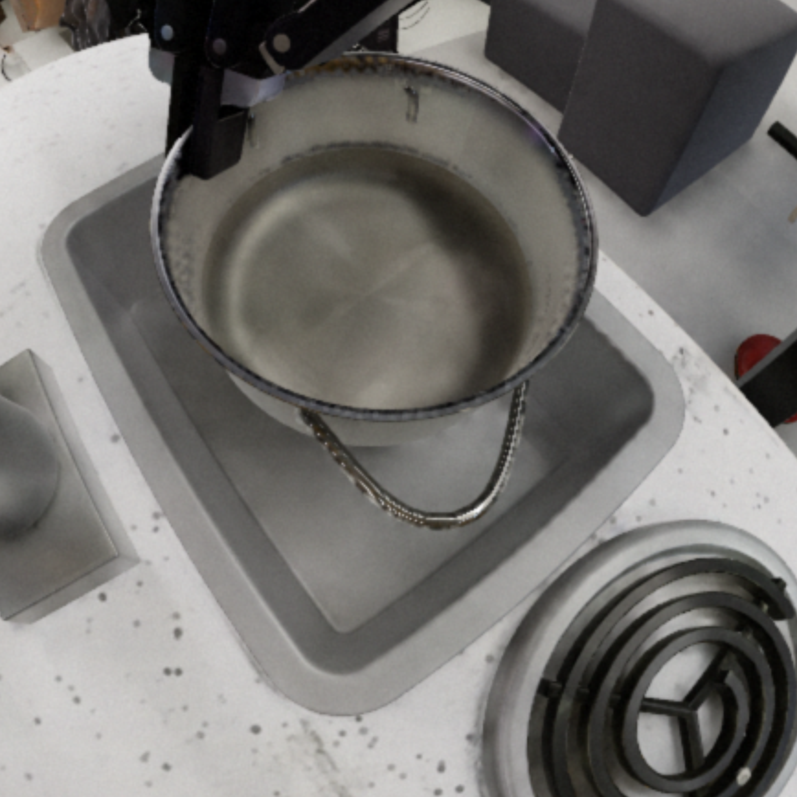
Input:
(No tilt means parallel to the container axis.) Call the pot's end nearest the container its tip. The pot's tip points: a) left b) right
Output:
a
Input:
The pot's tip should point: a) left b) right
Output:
b
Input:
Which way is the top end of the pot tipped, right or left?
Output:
It's tipped right.
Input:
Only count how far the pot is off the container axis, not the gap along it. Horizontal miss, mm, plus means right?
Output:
14.3 mm
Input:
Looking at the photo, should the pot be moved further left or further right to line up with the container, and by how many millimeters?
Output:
Further left, 14.3 mm
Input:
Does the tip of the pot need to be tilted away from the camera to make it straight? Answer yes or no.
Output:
no
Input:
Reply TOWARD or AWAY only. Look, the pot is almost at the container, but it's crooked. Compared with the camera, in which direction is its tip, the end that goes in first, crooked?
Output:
AWAY
